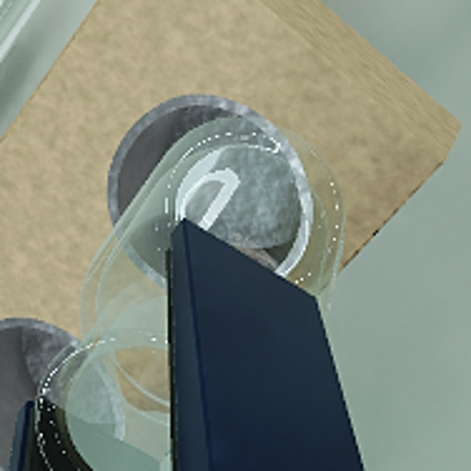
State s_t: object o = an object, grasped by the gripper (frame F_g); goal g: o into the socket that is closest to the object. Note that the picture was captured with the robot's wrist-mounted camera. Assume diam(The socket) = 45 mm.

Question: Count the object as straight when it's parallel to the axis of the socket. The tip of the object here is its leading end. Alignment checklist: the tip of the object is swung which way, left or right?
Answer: left
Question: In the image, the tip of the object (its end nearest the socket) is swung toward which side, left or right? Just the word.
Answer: left
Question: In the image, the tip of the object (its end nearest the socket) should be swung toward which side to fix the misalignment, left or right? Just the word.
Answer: right
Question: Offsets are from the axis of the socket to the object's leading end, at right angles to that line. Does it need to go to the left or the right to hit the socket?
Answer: left
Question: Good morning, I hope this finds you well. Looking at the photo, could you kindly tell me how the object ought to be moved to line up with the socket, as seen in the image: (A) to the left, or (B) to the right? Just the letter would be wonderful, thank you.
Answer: A
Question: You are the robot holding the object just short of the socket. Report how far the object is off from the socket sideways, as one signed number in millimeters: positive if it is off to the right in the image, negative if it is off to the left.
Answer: +13.3 mm
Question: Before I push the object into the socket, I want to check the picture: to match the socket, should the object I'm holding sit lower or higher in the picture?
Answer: lower
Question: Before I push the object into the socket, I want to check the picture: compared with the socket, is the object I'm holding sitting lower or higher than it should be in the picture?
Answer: higher
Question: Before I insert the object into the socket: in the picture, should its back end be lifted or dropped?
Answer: Lifted
